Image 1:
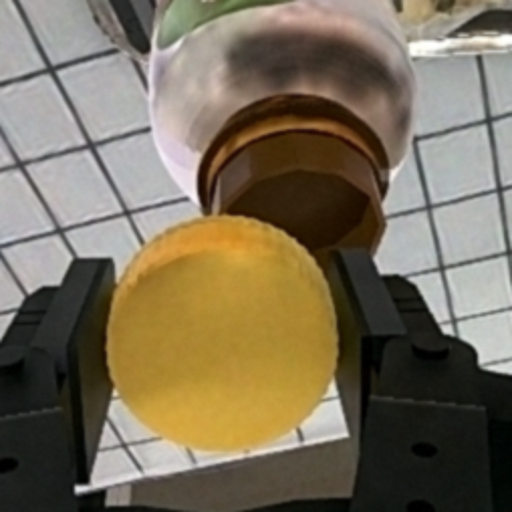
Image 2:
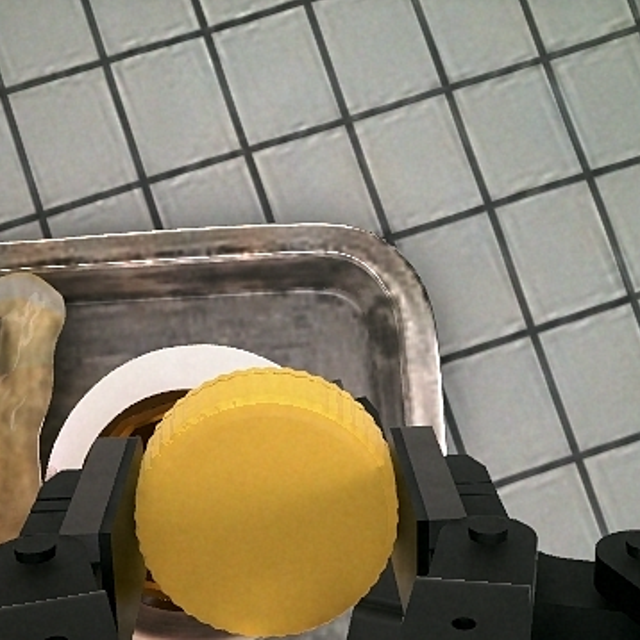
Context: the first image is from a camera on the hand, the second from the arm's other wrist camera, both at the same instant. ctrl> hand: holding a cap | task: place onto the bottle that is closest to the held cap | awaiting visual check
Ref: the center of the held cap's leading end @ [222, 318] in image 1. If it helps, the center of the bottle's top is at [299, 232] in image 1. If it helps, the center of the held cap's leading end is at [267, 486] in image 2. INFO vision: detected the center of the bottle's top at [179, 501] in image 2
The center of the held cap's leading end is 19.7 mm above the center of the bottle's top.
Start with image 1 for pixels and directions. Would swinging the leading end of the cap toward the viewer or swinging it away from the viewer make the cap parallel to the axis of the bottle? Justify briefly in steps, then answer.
Leading end at [222, 318]
10 mm back along its center line: [222, 345]
If it were straight, that would be at [223, 363]
The difference has a component of 14.6 px toward the viewer
At about 3.89 px/mm, that's 14.6 / 3.89 = 3.8 mm
Its back end leans asin(3.8 / 10) = 22° that way, so its leading end points away from the viewer
So: Toward
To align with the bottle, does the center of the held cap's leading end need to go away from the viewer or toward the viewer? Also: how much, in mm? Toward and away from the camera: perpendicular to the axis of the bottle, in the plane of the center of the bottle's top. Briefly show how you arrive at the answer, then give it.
Leading end at [222, 318], bottle at [299, 232]
Gap along the axis ≈ 19.7 mm
Pushed straight on, it lands at [220, 243]
Its miss has a component of 5.1 px away from the viewer
Scale that way ≈ 3.75 px/mm
Offset = 5.1 / 3.75 = 1.4 mm
So: 1.4 mm toward
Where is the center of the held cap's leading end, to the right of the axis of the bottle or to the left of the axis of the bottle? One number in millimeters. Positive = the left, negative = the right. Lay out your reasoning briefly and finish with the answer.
Leading end at [222, 318], bottle at [299, 232]
Gap along the axis ≈ 19.7 mm
Pushed straight on, it lands at [220, 243]
Its miss has a component of 79.9 px to the left
Scale that way ≈ 5.09 px/mm
Offset = 79.9 / 5.09 = 15.7 mm
So: 15.7
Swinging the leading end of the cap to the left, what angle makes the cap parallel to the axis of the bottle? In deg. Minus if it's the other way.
-1
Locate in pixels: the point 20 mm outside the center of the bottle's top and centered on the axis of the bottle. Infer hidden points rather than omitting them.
[309, 307]
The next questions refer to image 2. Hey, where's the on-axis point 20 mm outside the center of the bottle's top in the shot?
[167, 505]
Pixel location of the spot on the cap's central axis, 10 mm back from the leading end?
[267, 513]
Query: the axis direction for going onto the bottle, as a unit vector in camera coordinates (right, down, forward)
[-0.03, 0.12, 0.99]
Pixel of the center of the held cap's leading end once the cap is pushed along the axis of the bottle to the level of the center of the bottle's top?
[270, 484]
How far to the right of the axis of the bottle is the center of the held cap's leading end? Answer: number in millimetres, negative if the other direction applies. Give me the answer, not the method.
15.5
